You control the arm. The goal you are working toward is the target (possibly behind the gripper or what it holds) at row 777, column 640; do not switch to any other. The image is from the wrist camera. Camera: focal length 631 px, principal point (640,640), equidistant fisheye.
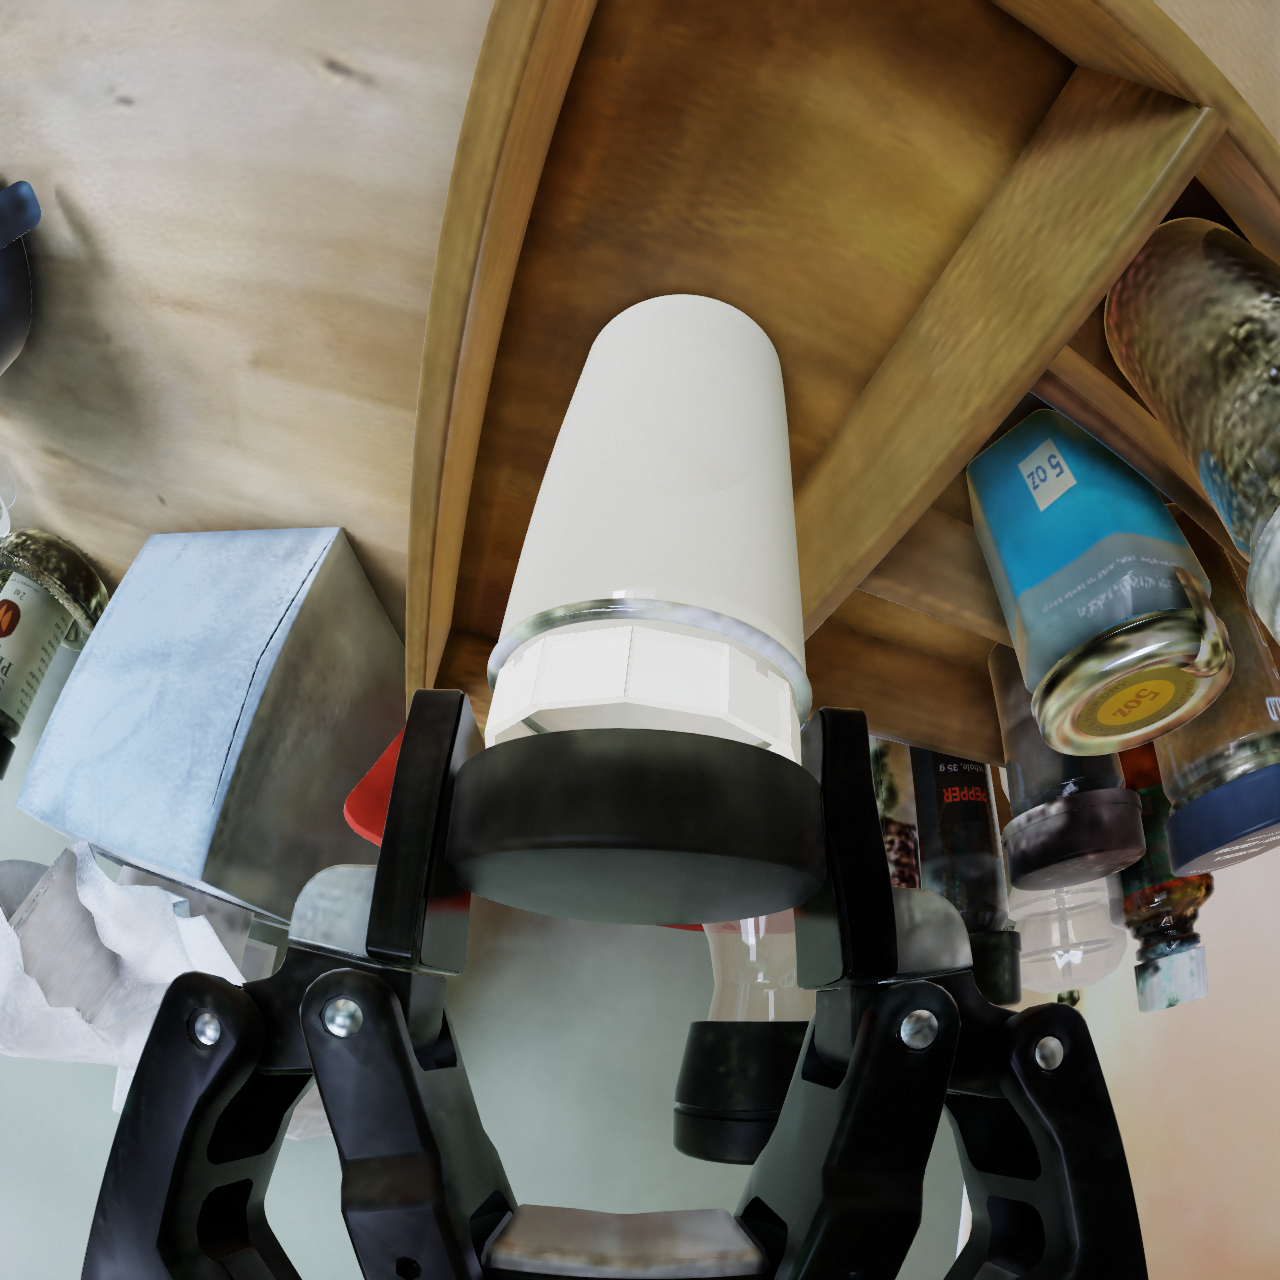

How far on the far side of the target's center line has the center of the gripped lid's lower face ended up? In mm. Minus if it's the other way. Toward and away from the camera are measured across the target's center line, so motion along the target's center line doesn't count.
2
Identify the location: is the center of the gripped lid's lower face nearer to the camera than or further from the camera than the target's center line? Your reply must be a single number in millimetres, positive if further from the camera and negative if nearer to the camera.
2
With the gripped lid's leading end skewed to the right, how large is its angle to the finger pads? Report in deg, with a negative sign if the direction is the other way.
0
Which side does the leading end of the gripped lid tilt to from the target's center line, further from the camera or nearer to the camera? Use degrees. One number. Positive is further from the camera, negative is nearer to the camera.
-1
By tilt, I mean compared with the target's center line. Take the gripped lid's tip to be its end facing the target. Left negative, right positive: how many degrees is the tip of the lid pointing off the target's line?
-4°
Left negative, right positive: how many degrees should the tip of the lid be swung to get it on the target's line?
4°
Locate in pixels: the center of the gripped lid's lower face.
(637,805)
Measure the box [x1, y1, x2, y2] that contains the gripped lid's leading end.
[456, 724, 820, 852]
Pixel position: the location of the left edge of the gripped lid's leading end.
(459,794)
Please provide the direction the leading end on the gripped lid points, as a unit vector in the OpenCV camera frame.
[0.03, -0.82, 0.57]
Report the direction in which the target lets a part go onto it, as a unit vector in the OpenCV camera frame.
[0.09, -0.81, 0.58]
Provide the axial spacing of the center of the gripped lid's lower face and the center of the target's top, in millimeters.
4 mm
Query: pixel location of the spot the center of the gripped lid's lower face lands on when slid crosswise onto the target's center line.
(638,800)
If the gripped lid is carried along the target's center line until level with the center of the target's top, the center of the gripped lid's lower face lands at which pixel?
(640,782)
